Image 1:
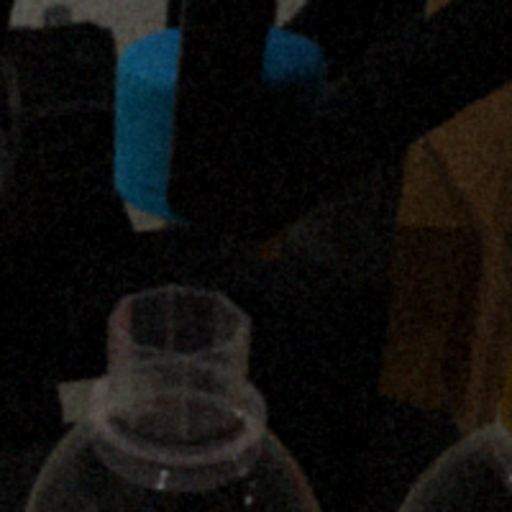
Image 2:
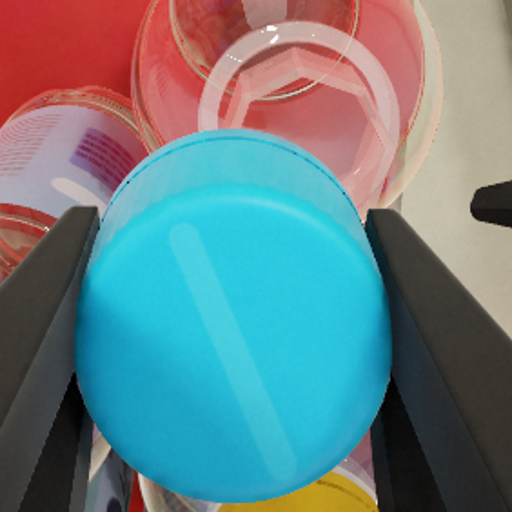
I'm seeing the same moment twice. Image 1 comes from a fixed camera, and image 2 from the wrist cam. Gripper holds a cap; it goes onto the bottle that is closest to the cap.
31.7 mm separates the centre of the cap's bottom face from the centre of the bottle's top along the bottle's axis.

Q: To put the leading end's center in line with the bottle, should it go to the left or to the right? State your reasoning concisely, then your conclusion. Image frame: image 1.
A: Leading end at (213, 180), bottle at (178, 320)
Gap along the axis ≈ 31.7 mm
Pushed straight on, it lands at (205, 354)
Its miss has a component of 28.3 px to the right
Scale that way ≈ 6.09 px/mm
Offset = 28.3 / 6.09 = 4.6 mm
Answer: left
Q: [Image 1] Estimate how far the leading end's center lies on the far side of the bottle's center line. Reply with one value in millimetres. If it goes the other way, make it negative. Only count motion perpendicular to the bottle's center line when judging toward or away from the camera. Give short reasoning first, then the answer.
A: Image 1: leading end at (213, 180), bottle at (178, 320)
Image 2: leading end at (231, 265), bottle at (307, 153)
Let g be the gap along the axis, d the offset away from image 1's camera, and s the offset to the right in image 1
s ≈ 4.6 mm
In image 1 it looks 21.4 mm out along the axis: 0.85 g + 0.53 d - 0.01 s = 21.4
In image 2 it looks -11.3 mm across the axis (right is positive): 0.93 d - 0.36 s = -11.3
Solving: g = 31.7 mm, d = -10.4 mm
Answer: -10.4
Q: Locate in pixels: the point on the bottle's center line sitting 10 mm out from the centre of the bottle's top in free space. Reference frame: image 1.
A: (180, 270)
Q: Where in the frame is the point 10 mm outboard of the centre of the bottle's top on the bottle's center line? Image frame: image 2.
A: (313, 174)
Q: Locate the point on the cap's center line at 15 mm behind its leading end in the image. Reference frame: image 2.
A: (232, 325)
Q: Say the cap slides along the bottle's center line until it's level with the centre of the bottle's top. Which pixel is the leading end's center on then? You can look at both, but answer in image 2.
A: (230, 180)
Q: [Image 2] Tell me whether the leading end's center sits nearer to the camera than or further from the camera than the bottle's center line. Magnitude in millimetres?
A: further, 2.2 mm
